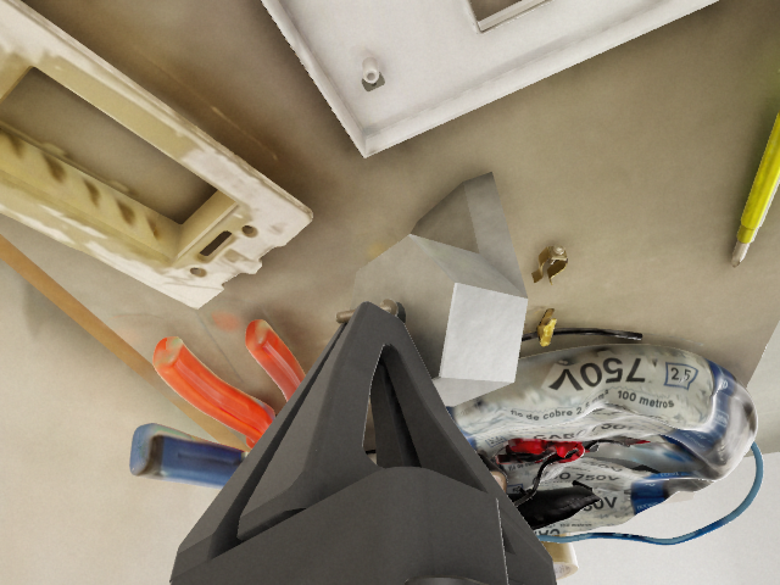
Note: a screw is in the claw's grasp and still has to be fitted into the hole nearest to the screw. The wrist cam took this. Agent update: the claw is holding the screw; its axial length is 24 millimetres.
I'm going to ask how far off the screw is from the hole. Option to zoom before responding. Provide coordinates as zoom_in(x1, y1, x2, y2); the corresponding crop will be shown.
zoom_in(280, 230, 430, 380)
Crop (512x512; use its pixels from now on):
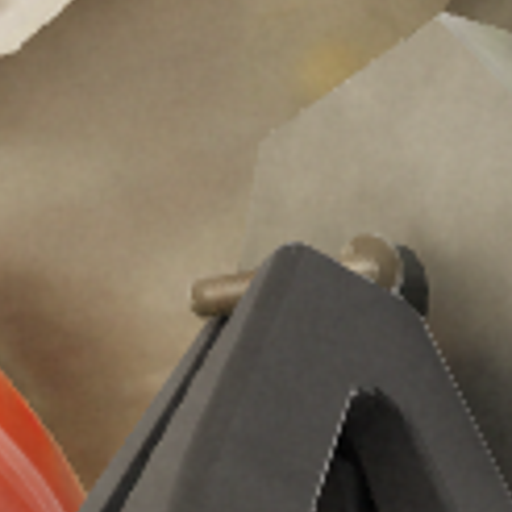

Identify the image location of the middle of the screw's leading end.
(379,268)

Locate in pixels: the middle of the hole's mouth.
(387,302)

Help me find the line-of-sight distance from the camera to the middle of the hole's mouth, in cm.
17.7 cm

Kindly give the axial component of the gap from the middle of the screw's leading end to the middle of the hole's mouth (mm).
1.3 mm

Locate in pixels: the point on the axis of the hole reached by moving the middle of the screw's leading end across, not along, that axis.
(375,300)

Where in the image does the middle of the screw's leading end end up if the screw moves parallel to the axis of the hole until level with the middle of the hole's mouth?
(391,270)

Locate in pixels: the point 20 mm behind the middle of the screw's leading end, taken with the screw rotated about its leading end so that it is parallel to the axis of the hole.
(198,237)

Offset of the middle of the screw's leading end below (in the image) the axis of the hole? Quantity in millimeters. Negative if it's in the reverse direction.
-2.9

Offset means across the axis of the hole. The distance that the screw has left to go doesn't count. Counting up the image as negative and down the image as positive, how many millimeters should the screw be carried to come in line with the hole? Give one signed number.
+2.9 mm

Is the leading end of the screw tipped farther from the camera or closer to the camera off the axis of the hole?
farther

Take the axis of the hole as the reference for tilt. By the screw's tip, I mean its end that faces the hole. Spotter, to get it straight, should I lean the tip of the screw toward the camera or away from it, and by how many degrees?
Toward the camera, 12.5°

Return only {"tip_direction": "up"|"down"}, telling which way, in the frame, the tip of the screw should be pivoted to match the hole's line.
{"tip_direction": "down"}

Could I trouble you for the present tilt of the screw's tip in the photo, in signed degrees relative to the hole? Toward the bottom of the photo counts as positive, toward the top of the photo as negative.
-11.8°

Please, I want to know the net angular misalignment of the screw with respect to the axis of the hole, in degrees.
17.2 deg
